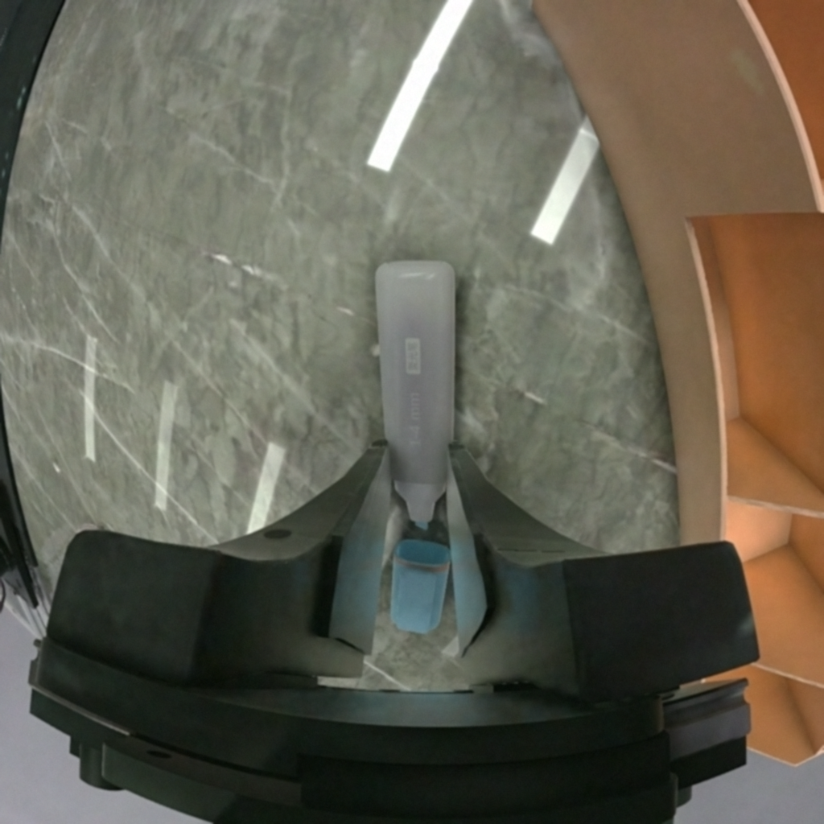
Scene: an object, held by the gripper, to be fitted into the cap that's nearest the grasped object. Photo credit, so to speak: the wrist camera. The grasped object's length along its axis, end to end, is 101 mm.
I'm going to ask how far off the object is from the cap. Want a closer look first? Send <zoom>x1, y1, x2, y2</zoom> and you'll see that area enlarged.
<zoom>350, 470, 500, 620</zoom>
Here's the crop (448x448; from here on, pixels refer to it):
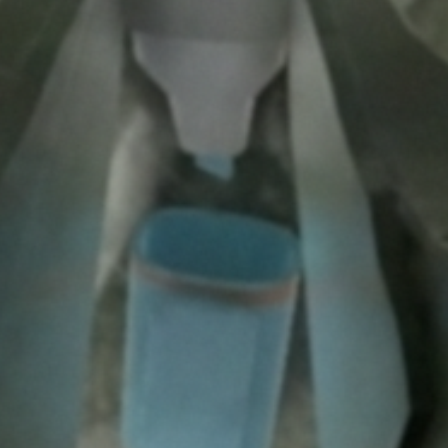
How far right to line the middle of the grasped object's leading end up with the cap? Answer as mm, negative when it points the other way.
0.6
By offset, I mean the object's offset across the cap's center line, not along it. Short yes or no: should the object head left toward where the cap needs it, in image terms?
No
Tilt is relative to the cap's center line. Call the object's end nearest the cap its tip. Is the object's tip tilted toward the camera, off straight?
No.
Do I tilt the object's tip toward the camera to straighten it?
Yes.
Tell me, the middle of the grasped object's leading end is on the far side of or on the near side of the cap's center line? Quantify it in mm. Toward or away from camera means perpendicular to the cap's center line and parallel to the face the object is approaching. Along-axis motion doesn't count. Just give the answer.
far side, 2.3 mm
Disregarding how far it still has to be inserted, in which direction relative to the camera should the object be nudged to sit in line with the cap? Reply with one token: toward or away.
toward
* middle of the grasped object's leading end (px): [220, 174]
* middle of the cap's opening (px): [217, 247]
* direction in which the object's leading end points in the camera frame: [0.03, 0.89, 0.46]
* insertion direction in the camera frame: [-0.06, 0.92, 0.39]
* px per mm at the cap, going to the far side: 4.8
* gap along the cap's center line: 11.2 mm
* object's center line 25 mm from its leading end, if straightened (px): [236, 16]
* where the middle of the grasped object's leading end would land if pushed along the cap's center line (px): [214, 236]
